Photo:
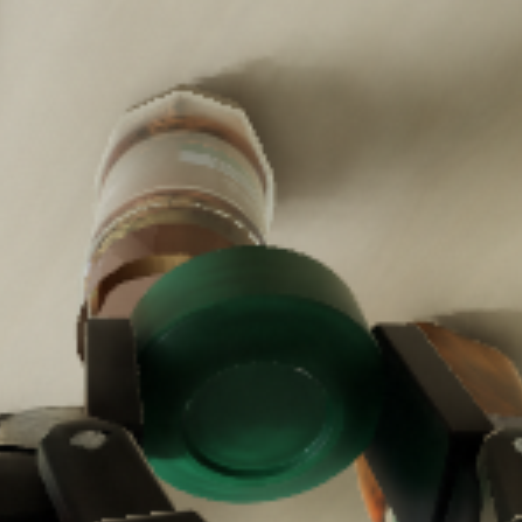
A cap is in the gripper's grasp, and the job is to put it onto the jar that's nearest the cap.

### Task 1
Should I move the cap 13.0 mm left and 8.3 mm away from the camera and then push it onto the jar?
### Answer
No. Tilt the cap's rear end 6° left and 8° towards the camera, pivoting on its leading end. Then make that move, and push it straight on.
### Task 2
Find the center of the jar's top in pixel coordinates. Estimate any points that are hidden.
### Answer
(167, 343)
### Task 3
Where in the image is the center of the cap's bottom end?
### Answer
(241, 349)
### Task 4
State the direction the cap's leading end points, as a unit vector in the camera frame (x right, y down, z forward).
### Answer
[0.02, -0.60, 0.80]
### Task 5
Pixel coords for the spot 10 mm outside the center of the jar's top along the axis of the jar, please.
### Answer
(165, 368)
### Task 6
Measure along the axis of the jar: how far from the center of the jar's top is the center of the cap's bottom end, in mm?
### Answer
17.9 mm
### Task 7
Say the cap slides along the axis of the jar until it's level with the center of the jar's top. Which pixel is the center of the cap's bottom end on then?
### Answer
(239, 303)
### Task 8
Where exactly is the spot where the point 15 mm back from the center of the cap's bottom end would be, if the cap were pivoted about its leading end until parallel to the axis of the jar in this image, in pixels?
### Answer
(244, 393)
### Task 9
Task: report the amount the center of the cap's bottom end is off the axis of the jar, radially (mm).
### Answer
15.4 mm
